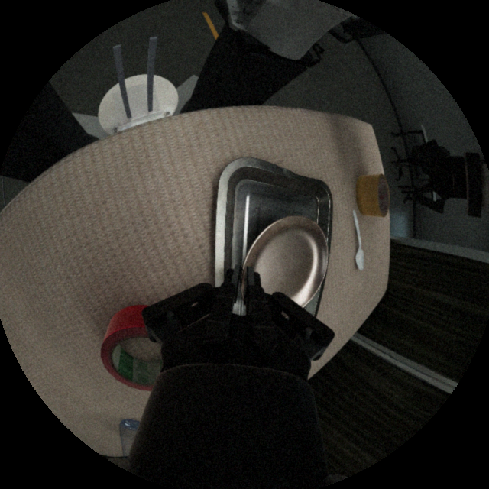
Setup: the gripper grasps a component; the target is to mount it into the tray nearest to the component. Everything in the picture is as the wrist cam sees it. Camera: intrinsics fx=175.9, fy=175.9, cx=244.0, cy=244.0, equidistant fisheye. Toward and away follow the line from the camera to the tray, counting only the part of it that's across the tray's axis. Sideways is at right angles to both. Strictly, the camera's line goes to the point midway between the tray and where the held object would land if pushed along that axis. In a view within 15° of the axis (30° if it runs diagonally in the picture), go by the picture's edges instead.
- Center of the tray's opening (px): (284, 268)
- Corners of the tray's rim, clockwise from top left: (230, 164), (329, 190), (311, 325), (223, 353)
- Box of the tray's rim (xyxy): [223, 164, 329, 353]
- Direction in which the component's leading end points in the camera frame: [-0.42, -0.22, 0.88]
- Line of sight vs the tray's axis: 43 deg
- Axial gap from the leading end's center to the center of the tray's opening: 5 mm
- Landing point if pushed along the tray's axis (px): (283, 268)
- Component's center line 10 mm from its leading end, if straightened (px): (291, 271)
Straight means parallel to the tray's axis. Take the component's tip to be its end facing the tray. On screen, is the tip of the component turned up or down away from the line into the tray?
up
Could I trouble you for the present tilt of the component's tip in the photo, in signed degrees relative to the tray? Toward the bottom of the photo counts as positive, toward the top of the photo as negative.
-4°
